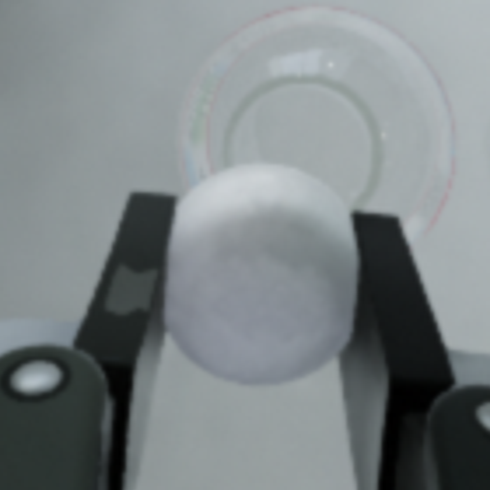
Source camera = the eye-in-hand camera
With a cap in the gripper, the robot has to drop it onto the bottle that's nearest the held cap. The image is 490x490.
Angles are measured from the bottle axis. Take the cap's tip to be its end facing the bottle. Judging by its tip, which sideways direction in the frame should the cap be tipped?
Right
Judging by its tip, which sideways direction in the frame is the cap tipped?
Left
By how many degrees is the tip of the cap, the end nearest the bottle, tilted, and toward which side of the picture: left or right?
6° to the left
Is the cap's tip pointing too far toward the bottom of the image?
No
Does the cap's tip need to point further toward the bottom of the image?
Yes
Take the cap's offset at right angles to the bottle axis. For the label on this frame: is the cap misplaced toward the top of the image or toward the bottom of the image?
Bottom
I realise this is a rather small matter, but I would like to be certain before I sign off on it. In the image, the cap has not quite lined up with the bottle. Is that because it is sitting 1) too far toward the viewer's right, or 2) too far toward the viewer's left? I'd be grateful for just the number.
2
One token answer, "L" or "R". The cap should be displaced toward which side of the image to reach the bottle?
R
